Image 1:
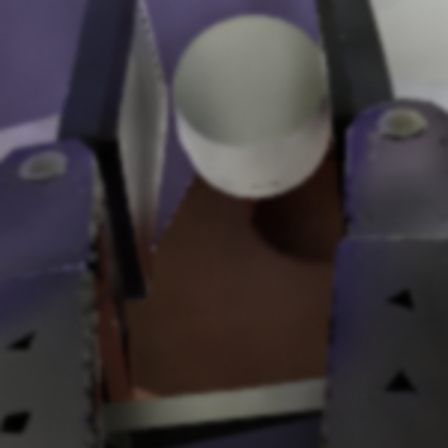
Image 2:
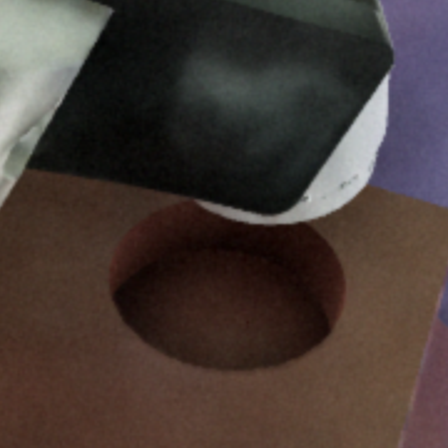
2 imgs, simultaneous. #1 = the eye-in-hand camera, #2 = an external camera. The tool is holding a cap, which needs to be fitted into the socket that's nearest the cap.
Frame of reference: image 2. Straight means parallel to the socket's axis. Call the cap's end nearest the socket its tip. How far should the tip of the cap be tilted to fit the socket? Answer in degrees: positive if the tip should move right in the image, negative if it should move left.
-7°
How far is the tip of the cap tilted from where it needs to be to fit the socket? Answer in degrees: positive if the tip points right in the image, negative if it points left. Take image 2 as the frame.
+7°
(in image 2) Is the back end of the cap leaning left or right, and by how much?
Left, 7°
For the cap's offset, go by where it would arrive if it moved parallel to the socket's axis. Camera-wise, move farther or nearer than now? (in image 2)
Nearer
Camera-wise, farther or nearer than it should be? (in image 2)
Farther
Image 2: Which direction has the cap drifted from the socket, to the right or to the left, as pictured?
It has drifted to the right.
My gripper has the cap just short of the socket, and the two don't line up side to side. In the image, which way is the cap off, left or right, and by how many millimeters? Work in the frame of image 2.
Right, 1.3 mm
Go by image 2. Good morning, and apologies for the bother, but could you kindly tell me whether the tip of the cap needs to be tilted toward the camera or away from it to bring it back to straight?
Toward
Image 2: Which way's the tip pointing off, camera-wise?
Away from the camera.
